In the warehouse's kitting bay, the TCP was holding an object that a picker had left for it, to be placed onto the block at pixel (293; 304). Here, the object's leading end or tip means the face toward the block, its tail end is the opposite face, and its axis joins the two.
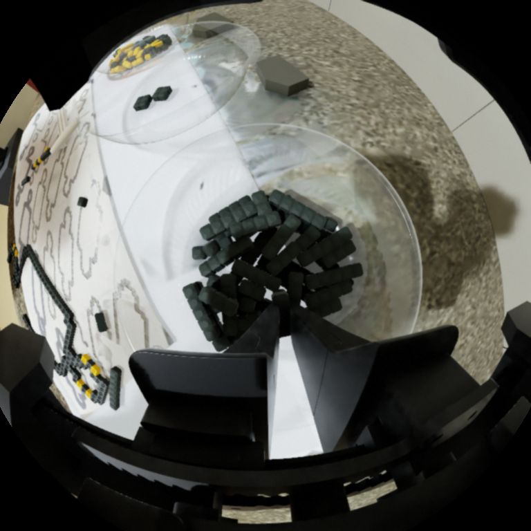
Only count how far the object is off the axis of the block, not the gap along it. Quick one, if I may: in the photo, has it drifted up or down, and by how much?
Down, 2.4 mm

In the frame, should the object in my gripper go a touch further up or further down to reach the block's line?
up

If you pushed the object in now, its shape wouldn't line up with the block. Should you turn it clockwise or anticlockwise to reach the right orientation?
Turn it clockwise.

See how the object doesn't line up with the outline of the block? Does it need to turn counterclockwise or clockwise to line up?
clockwise

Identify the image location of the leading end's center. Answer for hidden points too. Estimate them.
(282, 312)

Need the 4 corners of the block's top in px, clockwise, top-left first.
(290, 271), (304, 273), (296, 335), (282, 334)

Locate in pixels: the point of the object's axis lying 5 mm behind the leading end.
(283, 315)

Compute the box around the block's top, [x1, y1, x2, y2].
[282, 271, 304, 335]

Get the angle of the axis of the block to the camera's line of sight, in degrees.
12

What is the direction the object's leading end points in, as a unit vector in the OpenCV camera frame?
[-0.03, -0.09, 1.00]

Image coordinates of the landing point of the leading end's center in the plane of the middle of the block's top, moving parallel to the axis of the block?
(281, 308)

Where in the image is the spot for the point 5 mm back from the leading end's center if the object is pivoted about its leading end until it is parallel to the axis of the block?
(283, 314)
